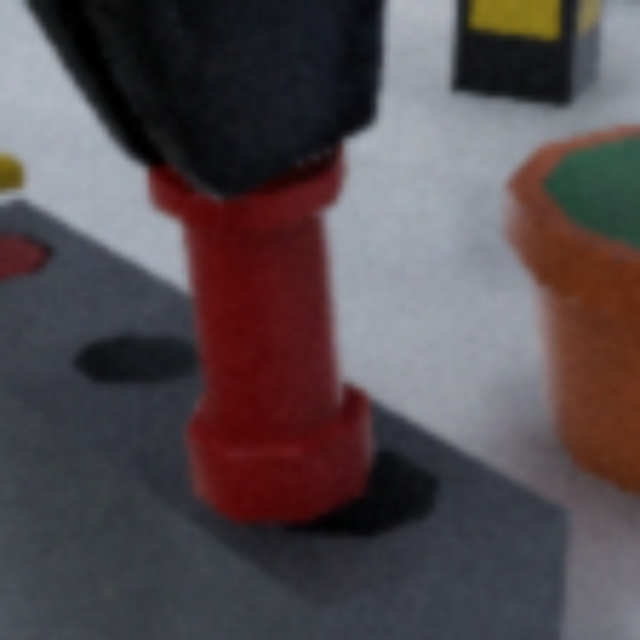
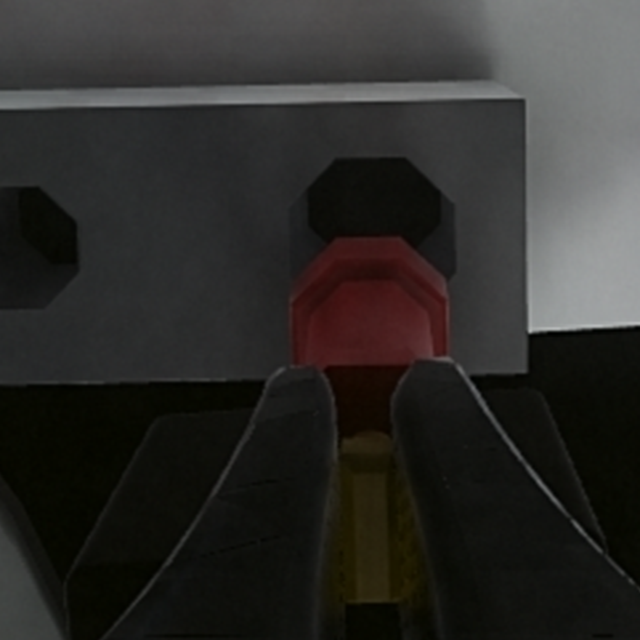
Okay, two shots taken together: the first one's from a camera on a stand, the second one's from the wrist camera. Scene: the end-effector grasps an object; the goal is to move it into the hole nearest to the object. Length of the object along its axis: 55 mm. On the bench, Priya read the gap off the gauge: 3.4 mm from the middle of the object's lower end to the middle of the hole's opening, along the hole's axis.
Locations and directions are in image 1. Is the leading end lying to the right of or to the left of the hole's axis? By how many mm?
left, 6.6 mm

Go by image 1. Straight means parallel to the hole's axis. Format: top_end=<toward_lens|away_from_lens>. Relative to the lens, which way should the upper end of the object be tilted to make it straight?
top_end=away_from_lens

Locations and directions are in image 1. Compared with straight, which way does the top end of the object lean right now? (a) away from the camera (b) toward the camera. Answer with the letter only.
b

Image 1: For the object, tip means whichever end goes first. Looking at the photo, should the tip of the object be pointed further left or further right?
It should be pointed further left.

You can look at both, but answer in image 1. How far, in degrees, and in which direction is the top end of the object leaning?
6° to the left

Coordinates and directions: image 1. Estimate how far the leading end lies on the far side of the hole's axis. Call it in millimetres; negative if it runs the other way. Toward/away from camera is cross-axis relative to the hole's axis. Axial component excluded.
-4.1

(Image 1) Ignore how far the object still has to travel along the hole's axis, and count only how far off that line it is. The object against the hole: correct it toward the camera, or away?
away
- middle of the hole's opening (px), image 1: [344, 490]
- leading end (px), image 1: [286, 480]
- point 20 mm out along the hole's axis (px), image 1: [348, 333]
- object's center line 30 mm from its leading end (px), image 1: [257, 243]
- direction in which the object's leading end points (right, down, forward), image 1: [0.01, 0.89, 0.45]
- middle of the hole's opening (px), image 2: [372, 240]
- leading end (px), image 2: [369, 306]
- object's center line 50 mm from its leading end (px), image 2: [371, 509]
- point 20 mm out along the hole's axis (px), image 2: [371, 271]
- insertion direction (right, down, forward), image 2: [-0.01, -0.11, 0.99]
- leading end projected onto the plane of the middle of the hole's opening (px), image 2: [369, 300]
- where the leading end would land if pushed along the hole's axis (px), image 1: [286, 507]

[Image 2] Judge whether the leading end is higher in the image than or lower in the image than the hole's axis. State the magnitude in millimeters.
lower, 7.8 mm
